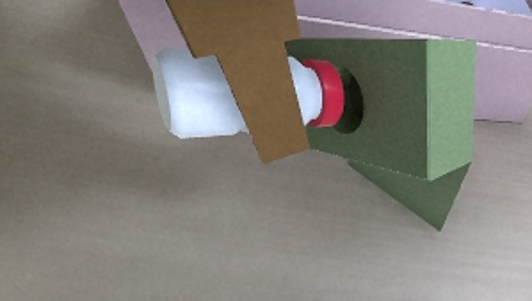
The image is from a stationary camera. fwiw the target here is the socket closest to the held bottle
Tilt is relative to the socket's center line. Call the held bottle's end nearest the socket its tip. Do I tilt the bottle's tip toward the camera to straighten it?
No.
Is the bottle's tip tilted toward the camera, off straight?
Yes.
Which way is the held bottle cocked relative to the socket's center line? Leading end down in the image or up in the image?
Down
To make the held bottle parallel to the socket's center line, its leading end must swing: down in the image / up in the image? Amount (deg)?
Up, 6°
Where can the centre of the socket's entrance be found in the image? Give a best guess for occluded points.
[339, 100]
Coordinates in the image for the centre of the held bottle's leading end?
[329, 93]
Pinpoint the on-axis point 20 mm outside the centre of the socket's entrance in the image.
[287, 107]
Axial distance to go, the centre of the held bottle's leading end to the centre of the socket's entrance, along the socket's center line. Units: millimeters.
4.8 mm
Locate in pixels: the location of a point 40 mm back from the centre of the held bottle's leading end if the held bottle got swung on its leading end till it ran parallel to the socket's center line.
[194, 109]
